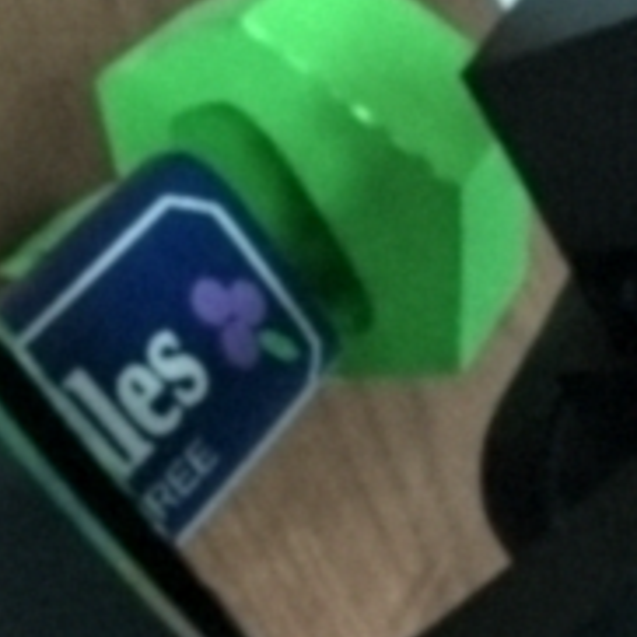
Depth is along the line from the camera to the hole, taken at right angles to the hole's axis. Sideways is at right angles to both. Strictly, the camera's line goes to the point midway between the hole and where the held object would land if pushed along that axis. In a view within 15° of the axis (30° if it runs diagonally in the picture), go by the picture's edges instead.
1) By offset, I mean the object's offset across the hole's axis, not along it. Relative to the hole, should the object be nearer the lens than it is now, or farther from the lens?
Nearer
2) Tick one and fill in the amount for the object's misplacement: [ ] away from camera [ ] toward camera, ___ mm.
Away from camera, 5.1 mm
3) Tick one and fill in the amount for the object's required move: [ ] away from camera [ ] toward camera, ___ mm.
Toward camera, 5.1 mm
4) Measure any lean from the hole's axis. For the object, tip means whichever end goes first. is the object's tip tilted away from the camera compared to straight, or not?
no
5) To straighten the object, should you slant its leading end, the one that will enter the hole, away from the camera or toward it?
away
